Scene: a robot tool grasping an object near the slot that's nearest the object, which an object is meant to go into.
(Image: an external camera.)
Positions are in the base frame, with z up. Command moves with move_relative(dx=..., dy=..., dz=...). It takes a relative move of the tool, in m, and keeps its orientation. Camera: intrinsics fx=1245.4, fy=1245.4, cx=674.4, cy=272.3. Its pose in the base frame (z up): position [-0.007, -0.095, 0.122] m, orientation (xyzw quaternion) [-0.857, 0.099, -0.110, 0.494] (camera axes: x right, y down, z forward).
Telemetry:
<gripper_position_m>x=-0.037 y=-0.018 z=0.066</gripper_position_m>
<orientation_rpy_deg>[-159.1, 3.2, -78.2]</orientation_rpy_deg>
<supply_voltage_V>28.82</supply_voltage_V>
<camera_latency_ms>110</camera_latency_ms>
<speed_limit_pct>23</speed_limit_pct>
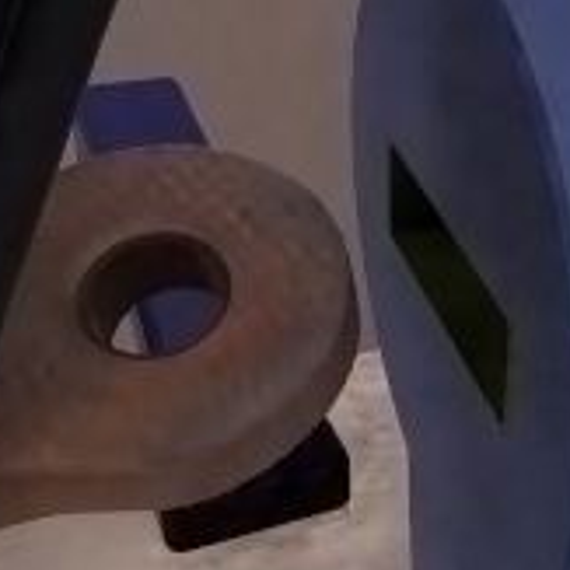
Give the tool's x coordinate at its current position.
-0.037 m
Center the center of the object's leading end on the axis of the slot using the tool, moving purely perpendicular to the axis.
move_relative(dx=0.000, dy=0.000, dz=-0.003)
